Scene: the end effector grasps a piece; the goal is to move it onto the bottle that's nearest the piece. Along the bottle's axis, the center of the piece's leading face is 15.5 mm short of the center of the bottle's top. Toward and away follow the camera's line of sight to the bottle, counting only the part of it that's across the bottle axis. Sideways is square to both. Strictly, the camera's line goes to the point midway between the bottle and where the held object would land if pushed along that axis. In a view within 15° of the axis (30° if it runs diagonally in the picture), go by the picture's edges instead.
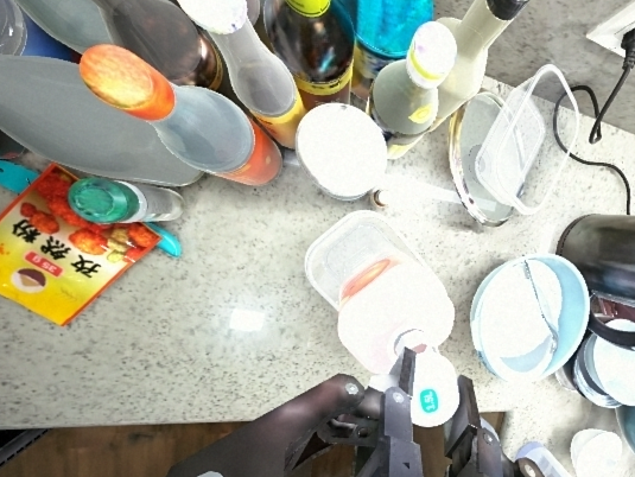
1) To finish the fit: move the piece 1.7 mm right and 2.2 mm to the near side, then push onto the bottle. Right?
No. Tilt the piece's back end 12° right and 8° to the far side, pivoting on its leading end. Then make that move, and slide it straight on.
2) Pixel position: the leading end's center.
(427, 378)
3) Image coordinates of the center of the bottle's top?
(421, 360)
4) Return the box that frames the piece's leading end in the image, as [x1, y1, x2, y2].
[399, 351, 454, 403]
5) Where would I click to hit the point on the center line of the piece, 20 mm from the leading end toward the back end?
(428, 399)
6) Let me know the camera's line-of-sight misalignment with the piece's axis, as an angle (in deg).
30°
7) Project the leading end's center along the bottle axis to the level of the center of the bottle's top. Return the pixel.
(420, 364)
